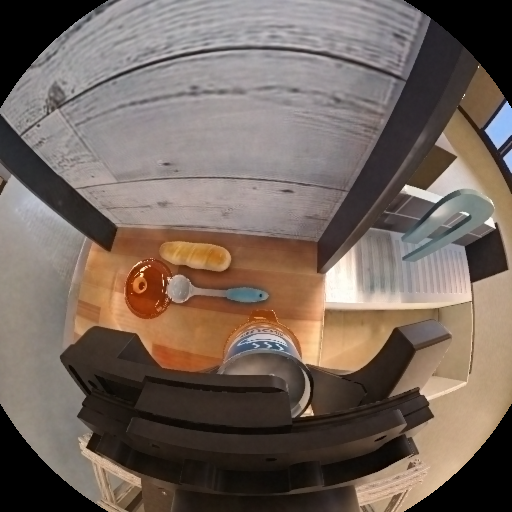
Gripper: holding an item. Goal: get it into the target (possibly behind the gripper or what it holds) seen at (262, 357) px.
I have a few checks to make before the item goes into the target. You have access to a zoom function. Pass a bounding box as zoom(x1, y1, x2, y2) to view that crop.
zoom(180, 280, 320, 420)
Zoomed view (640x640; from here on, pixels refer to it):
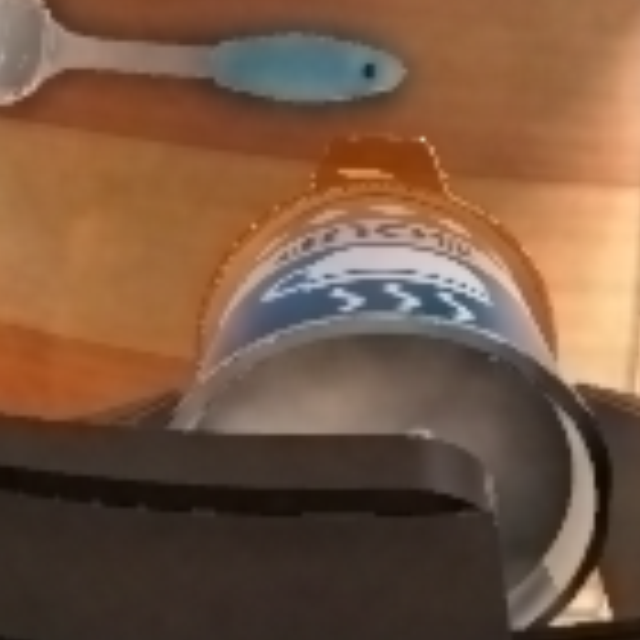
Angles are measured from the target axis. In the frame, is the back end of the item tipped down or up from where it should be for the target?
down
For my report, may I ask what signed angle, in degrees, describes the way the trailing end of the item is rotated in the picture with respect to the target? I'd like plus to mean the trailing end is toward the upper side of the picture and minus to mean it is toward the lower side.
-12°
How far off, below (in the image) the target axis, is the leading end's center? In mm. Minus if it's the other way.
-6.2
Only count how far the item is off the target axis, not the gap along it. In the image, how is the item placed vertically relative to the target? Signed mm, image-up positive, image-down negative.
+6.2 mm
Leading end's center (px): (376, 335)
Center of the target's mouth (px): (376, 355)
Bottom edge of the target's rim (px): (375, 515)
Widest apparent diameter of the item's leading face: 293 px
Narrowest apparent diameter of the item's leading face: 262 px
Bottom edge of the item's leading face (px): (376, 460)
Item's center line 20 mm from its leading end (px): (377, 370)
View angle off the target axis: 10°
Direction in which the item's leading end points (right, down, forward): [0.02, 0.11, 0.99]
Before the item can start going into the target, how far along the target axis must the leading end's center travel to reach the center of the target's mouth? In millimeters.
Can't tell exactly from nearly end-on: probably 0 to 16 mm. A side view would help.
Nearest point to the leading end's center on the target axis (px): (376, 362)
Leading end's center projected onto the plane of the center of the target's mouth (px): (376, 330)
